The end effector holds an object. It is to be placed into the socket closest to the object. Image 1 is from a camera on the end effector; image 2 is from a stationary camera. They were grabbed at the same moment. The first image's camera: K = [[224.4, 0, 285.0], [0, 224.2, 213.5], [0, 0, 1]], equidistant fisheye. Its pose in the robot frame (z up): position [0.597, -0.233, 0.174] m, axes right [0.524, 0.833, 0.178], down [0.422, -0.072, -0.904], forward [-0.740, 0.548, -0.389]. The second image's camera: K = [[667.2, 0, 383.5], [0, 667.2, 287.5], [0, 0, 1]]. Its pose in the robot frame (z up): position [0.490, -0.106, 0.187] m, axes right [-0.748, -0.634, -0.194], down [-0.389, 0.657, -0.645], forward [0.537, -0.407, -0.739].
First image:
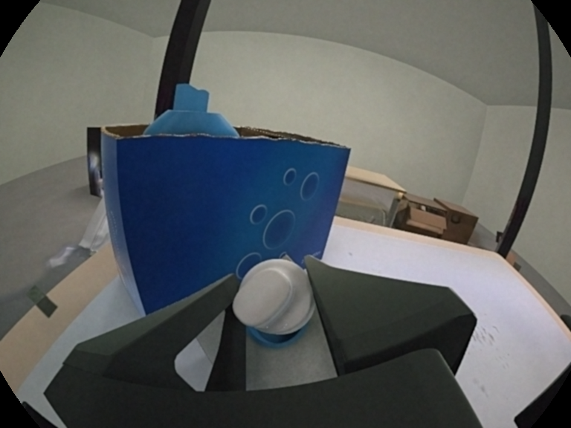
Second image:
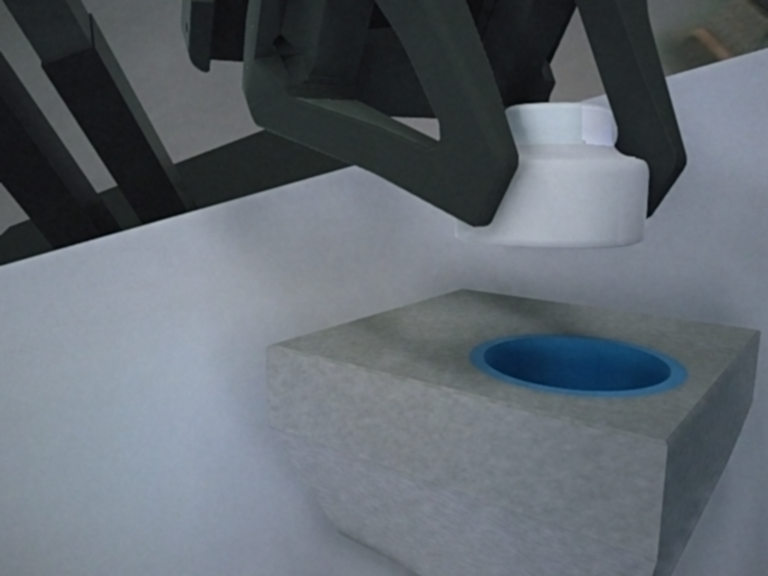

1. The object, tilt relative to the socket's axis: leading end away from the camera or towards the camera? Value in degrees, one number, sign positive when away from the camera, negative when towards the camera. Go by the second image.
-1

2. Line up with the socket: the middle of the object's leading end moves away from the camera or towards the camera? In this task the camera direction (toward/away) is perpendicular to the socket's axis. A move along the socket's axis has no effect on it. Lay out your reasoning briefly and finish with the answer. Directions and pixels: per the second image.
The second image: leading end at [546, 239], socket at [574, 360]
The first image: leading end at [280, 300], socket at [274, 314]
Let g be the gap along the axis, d the offset away from the second image's camera, and s the offset to the right in the second image
s ≈ -6.3 mm
In the second image it looks 21.7 mm out along the axis: 0.96 g + 0.28 d + 0.01 s = 21.7
In the first image it looks -7.5 mm across the axis (down is positive): 1.0 d + 0.02 s = -7.5
Solving: g = 24.8 mm, d = -7.4 mm
=> away

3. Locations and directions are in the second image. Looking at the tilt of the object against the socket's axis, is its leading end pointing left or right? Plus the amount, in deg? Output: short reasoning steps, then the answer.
Leading end at [546, 239]
20 mm back along its center line: [551, 128]
If it were straight, that would be at [552, 128]
The difference has a component of 1.5 px left
At about 5.76 px/mm, that's 1.5 / 5.76 = 0.3 mm
Its rear end leans asin(0.3 / 20) = 1° that way, so its leading end points right
=> right, 1 degree

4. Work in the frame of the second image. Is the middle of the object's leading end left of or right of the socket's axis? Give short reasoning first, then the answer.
Leading end at [546, 239], socket at [574, 360]
Gap along the axis ≈ 24.8 mm
Pushed straight in, it lands at [539, 368]
Its miss has a component of 33.6 px left
Scale that way ≈ 5.3 px/mm
Offset = 33.6 / 5.3 = 6.3 mm
=> left
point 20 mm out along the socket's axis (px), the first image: [265, 308]
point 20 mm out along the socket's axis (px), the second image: [580, 261]
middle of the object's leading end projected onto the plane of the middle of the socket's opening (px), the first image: [289, 308]
